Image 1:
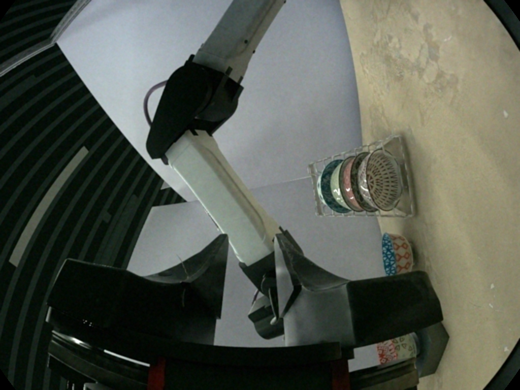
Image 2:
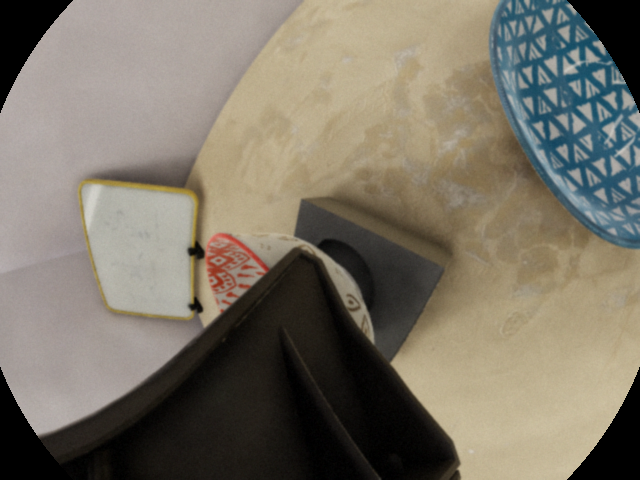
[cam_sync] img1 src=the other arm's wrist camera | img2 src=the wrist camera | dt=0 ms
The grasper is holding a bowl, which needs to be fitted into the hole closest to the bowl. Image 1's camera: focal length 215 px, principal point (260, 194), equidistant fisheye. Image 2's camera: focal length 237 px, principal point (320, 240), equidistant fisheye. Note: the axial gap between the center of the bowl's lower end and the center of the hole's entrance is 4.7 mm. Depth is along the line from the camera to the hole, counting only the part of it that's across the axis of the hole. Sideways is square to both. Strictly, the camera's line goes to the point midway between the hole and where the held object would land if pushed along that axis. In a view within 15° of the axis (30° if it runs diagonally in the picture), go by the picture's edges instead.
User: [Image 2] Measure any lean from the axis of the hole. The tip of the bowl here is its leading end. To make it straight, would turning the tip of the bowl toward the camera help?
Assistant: No
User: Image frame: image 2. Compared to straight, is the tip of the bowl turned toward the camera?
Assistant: Yes
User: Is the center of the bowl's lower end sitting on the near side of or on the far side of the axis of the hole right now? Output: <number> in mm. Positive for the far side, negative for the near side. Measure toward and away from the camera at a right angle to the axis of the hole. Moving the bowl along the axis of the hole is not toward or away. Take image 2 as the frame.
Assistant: -0.5
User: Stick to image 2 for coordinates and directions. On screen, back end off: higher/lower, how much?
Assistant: Lower, 4°
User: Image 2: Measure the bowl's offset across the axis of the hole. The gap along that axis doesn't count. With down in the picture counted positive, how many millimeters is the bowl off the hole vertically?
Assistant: 5.3 mm
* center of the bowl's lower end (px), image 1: (414, 342)
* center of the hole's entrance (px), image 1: (416, 342)
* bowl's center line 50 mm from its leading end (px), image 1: (389, 353)
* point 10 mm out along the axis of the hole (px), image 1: (411, 344)
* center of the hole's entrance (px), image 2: (333, 283)
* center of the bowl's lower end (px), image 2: (333, 292)
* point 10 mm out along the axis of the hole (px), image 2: (324, 288)
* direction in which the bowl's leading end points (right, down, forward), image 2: [0.69, -0.33, 0.64]
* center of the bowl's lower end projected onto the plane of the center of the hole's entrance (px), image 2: (337, 290)
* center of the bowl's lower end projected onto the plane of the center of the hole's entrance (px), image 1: (416, 342)
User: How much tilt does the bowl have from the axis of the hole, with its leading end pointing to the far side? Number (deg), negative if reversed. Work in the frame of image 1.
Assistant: 5
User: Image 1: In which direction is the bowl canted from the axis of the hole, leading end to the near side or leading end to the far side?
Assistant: far side
